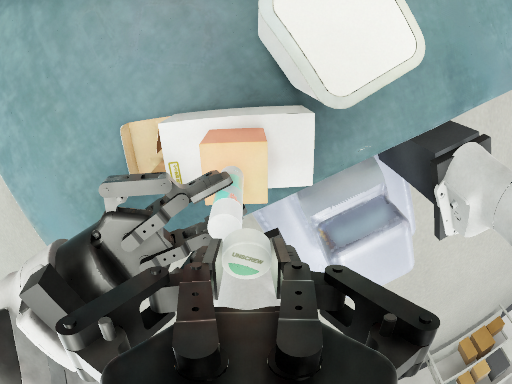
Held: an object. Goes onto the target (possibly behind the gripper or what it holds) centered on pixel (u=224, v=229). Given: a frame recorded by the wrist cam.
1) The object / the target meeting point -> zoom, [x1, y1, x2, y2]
[180, 170, 330, 320]
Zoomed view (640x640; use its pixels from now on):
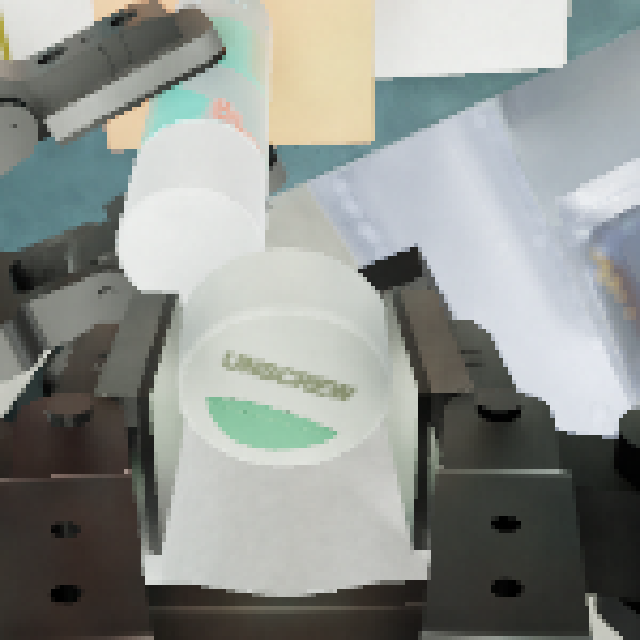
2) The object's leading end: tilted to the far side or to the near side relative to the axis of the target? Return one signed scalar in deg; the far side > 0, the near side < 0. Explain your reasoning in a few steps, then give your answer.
If it were straight, the object would be seen about 39° from end-on
It's seen about 39° from end-on
Its tail end leans 39 - 39 = 0°
Final answer: 0
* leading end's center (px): (284,332)
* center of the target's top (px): (189,253)
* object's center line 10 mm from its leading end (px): (284,376)
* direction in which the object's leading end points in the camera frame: [-0.04, -0.45, 0.89]
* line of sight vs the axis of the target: 35 degrees
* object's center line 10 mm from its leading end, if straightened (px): (283,375)
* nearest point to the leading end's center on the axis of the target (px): (180,320)
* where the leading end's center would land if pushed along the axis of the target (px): (284,265)
